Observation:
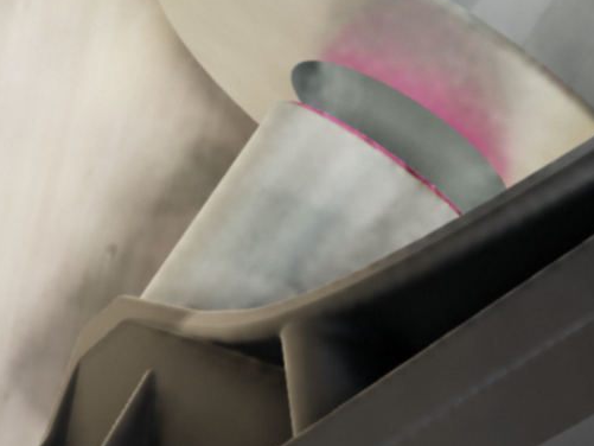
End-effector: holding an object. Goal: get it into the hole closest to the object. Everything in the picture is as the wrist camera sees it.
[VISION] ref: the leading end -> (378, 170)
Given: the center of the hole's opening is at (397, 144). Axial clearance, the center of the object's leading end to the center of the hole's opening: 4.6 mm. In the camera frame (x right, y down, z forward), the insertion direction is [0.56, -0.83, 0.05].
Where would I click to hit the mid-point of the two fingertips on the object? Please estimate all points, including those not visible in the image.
(199, 367)

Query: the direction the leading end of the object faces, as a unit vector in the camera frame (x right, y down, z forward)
[0.58, -0.81, -0.06]

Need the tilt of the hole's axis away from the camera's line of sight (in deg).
72

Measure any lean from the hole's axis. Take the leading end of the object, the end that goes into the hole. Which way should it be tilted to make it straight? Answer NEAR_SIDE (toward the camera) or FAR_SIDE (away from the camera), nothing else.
FAR_SIDE

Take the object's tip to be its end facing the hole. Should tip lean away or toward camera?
away

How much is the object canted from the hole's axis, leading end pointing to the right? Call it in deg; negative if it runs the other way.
1

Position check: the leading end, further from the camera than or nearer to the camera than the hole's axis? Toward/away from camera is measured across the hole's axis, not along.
Further

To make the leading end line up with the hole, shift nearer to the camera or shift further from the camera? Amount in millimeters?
3.7 mm nearer
